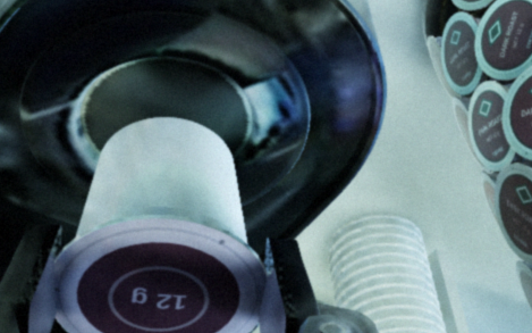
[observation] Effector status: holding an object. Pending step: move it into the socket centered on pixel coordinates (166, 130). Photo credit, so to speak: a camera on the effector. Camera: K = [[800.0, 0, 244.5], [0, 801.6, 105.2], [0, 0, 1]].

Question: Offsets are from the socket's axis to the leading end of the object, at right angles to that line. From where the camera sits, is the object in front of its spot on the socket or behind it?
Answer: in front
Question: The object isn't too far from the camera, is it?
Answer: No, it isn't.
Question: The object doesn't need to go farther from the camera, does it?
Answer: Yes, it does.
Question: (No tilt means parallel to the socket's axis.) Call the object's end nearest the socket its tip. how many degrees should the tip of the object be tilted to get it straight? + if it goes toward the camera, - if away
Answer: +4°
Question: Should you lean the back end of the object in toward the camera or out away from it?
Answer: away
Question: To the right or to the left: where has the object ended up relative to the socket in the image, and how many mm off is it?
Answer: To the right, 0.7 mm
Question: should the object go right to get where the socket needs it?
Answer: no
